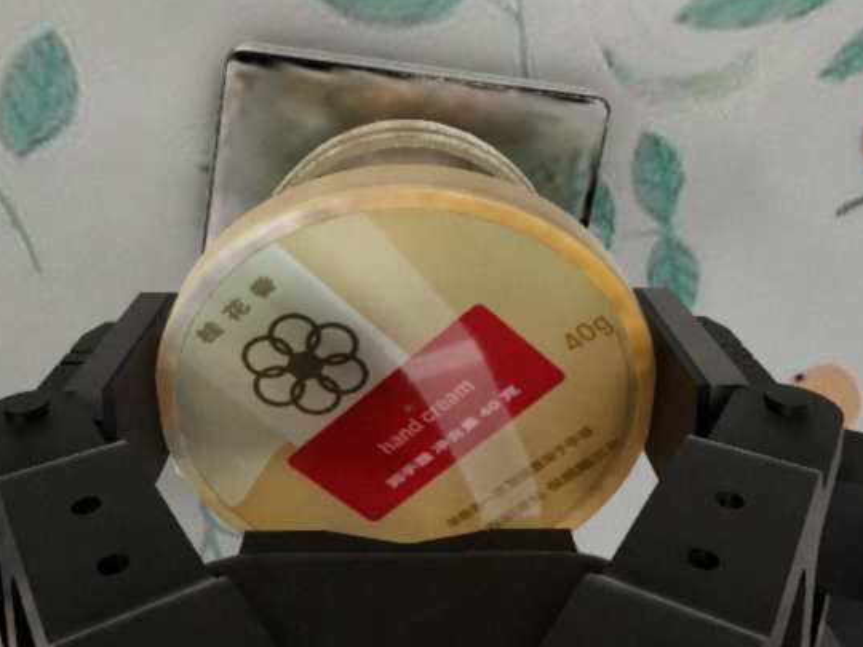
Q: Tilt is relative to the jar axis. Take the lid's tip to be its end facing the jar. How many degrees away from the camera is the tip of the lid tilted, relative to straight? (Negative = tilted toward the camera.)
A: -15°
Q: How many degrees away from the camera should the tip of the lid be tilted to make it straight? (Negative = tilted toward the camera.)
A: 15°
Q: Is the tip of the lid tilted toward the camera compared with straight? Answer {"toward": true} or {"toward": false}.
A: {"toward": true}
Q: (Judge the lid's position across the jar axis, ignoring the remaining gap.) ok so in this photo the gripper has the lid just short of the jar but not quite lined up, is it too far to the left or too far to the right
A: too far to the left
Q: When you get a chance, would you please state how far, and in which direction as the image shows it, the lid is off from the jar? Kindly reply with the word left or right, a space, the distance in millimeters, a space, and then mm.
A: left 0.7 mm
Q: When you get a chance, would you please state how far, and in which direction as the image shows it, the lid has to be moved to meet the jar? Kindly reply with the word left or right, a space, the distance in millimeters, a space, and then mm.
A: right 0.7 mm
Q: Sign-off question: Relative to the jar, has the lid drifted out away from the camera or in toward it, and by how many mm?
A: In toward the camera, 9.1 mm
